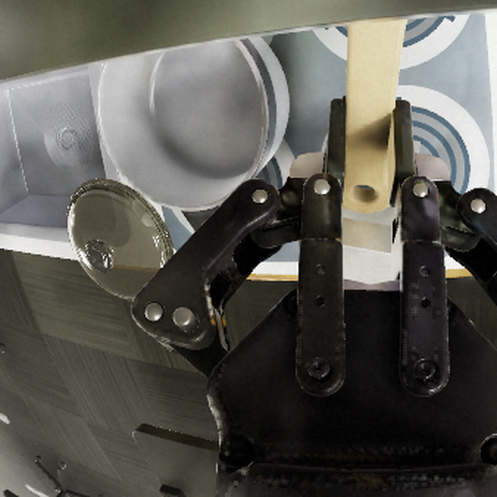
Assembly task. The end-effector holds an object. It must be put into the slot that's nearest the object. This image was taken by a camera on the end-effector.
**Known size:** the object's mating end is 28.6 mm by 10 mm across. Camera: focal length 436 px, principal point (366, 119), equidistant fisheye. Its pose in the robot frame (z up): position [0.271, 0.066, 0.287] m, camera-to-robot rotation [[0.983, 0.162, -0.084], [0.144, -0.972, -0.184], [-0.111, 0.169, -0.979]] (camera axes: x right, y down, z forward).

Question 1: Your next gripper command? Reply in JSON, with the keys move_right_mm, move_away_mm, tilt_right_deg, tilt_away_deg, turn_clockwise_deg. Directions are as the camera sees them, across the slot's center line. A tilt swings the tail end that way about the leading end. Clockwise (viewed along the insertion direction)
{"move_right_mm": -0.2, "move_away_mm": -0.7, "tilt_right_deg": 1, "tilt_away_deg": 0, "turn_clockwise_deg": 4}
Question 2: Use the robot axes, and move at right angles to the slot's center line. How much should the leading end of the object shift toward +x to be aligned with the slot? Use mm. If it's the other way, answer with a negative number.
0
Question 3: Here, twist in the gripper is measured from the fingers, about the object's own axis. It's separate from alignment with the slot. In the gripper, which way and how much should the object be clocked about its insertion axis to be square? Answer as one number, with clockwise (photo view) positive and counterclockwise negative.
-6°
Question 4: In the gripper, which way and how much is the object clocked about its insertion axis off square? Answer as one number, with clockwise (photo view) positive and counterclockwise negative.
6°
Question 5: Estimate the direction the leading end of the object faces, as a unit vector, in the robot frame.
[0.02, -0.88, -0.48]
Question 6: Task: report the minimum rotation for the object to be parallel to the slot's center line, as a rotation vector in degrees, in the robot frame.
[0, 1, -1]
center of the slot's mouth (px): (362, 208)
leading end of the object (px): (362, 206)
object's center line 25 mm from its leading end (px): (365, 170)
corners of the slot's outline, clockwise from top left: (331, 191), (398, 203), (394, 226), (324, 213)
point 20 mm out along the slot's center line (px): (365, 180)
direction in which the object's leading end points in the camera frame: [-0.05, 0.78, 0.63]
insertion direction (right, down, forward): [-0.07, 0.77, 0.63]
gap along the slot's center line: 0 mm
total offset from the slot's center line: 1 mm
